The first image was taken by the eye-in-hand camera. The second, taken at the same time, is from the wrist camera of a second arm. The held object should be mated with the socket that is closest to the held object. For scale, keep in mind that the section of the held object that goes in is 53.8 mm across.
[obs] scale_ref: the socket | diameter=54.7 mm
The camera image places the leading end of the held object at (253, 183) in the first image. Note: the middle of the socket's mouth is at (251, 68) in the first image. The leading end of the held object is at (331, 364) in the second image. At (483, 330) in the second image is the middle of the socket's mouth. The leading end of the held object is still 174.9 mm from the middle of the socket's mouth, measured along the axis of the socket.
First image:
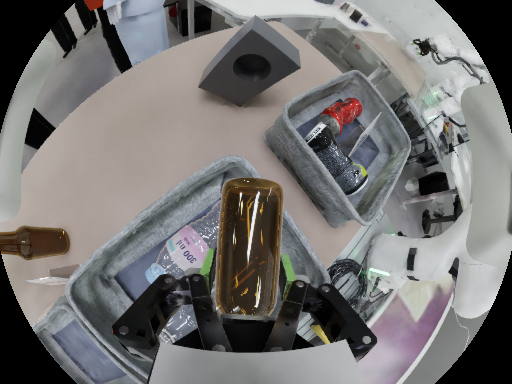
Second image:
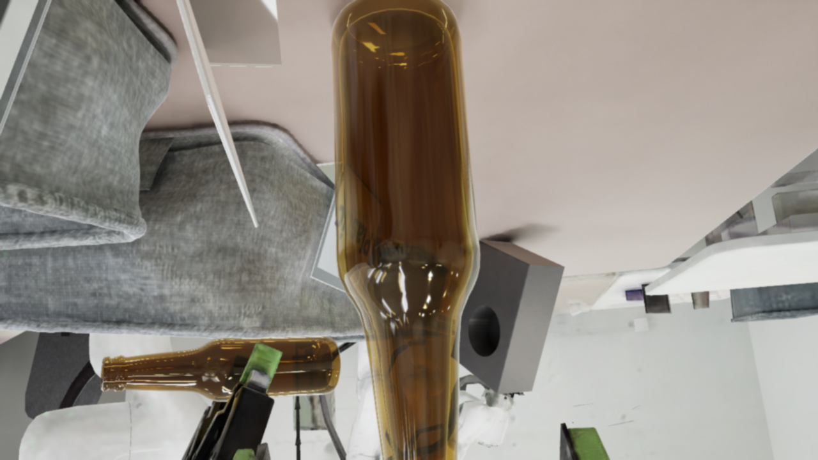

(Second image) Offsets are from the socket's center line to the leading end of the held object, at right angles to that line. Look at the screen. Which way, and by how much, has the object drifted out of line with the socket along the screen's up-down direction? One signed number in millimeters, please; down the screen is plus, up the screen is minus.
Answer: +28.4 mm
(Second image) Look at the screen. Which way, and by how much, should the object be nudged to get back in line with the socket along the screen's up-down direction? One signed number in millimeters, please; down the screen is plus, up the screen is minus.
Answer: -28.4 mm
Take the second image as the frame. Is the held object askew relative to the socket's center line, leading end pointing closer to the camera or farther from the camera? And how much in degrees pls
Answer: Closer, 0.8 degrees
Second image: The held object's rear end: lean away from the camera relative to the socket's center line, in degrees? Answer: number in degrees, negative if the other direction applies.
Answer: 0.8
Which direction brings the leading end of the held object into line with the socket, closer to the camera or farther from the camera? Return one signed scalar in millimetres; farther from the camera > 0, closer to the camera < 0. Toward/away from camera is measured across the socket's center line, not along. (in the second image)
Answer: -10.4
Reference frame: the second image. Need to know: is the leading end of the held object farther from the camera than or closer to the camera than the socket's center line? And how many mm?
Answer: Farther, 10.4 mm
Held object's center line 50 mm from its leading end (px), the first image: (249, 242)
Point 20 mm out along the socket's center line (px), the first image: (250, 77)
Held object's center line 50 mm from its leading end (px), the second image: (279, 366)
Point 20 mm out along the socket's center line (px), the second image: (468, 331)
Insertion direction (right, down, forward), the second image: [0.85, 0.08, 0.52]
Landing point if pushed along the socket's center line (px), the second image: (479, 357)
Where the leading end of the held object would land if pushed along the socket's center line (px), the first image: (264, 56)
